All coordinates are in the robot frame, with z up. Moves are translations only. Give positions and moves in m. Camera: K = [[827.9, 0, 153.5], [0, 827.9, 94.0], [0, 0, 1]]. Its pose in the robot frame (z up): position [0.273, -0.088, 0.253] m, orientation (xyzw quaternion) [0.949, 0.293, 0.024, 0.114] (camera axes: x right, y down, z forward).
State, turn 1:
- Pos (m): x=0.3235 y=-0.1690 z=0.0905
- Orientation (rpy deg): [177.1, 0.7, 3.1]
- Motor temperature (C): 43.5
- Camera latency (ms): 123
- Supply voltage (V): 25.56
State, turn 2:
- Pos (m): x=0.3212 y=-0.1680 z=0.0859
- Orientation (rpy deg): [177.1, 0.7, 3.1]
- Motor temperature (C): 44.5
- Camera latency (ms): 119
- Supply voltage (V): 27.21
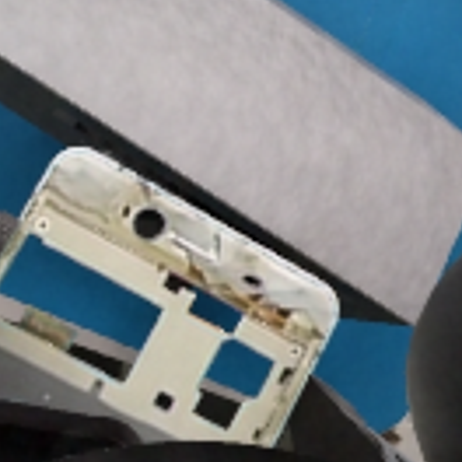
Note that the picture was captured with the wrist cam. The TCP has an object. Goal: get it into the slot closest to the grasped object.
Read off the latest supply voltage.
27.21 V

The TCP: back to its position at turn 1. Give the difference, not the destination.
x=0.0023 y=-0.0010 z=0.0046
